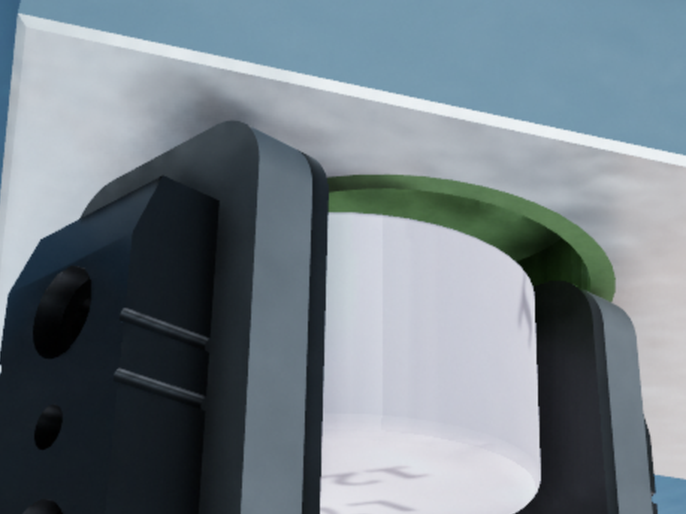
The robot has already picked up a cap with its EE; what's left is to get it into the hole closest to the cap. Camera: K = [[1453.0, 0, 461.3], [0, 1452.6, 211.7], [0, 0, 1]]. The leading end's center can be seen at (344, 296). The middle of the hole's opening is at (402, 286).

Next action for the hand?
Swing the cap's rear end 3 degrees left and 3 degrees towards the camera, pivoting on its leading end. Shift the cap 5.0 mm right and 8.9 mm away from the camera. Then guide it straight in.
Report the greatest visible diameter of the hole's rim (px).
378
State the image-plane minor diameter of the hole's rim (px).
175
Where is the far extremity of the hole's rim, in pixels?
(393, 364)
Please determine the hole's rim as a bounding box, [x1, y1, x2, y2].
[212, 189, 590, 364]
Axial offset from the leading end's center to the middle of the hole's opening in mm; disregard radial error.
6.0 mm
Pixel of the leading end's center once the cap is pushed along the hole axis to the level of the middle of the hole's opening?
(350, 235)
